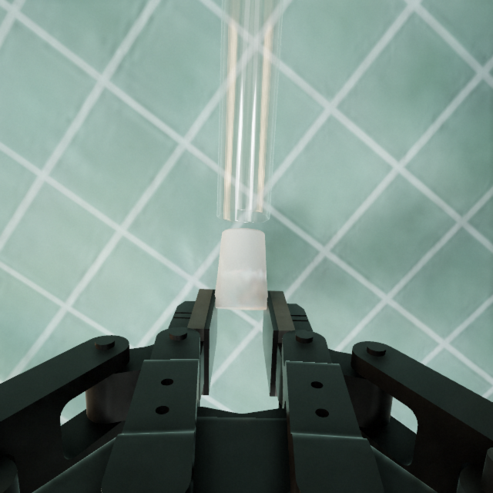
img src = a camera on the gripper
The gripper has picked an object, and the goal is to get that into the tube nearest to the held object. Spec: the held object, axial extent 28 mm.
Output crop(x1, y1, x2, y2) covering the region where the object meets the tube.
crop(160, 200, 320, 360)
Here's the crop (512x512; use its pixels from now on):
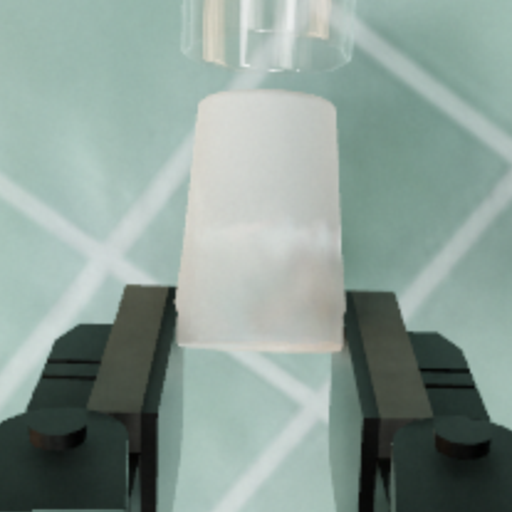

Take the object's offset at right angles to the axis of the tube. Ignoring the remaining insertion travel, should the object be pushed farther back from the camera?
Yes.

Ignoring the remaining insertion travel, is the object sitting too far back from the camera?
No.

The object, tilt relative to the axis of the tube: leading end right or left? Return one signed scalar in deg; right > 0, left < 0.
-1

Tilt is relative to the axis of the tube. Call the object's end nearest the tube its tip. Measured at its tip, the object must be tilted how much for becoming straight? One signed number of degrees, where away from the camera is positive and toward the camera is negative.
-29°

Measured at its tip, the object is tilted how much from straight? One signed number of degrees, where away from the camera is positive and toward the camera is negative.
+29°

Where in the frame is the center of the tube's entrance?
(266, 53)

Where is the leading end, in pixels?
(267, 103)

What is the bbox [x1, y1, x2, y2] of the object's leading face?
[198, 87, 336, 118]

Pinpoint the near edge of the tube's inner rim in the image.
(265, 73)

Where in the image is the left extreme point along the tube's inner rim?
(188, 49)

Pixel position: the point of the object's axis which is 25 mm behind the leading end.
(259, 321)

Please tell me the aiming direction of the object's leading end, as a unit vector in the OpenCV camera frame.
[0.03, -0.98, 0.19]

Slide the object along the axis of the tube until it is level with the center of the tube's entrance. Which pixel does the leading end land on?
(269, 60)

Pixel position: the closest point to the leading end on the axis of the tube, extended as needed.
(264, 96)

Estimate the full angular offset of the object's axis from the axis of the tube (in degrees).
29°
